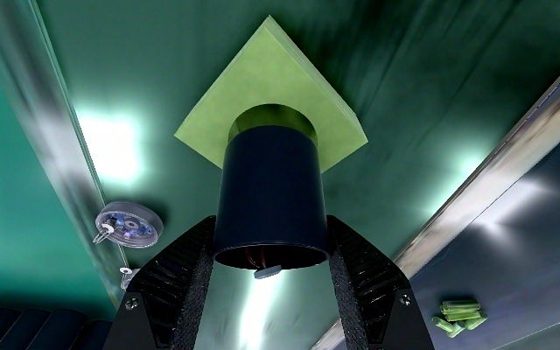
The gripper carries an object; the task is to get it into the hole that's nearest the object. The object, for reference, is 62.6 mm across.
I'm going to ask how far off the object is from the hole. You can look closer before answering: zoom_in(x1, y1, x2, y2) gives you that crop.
zoom_in(130, 40, 430, 340)
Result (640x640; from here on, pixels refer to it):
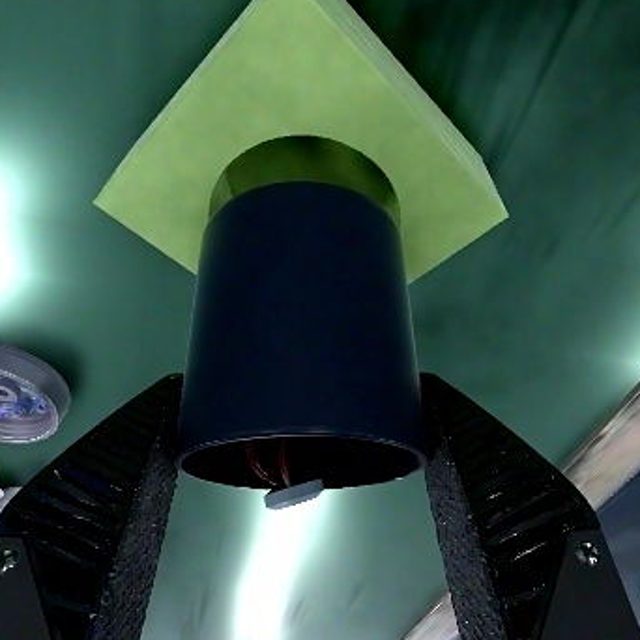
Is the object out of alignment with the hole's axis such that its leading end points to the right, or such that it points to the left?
Left
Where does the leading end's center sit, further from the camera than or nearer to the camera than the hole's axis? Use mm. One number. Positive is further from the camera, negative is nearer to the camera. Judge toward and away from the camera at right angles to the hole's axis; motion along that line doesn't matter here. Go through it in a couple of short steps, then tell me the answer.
Leading end at [302, 245], hole at [304, 226]
Gap along the axis ≈ 10.2 mm
Pushed straight in, it lands at [304, 228]
Its miss has a component of 1.6 px further from the camera
Scale that way ≈ 2.52 px/mm
Offset = 1.6 / 2.52 = 0.6 mm
Answer: 0.6
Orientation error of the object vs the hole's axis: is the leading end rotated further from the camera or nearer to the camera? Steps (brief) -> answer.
If it were straight, the object would be seen about 35° from end-on
It's seen about 54° from end-on
Its tail end leans 54 - 35 = 19° further from the camera, so its leading end points nearer to the camera
Answer: Nearer
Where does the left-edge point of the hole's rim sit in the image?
[208, 216]
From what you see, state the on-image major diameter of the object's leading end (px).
196 px
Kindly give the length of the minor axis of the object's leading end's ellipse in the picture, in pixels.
115 px
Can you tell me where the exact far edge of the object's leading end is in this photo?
[295, 294]
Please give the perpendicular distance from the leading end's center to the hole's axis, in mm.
0.7 mm
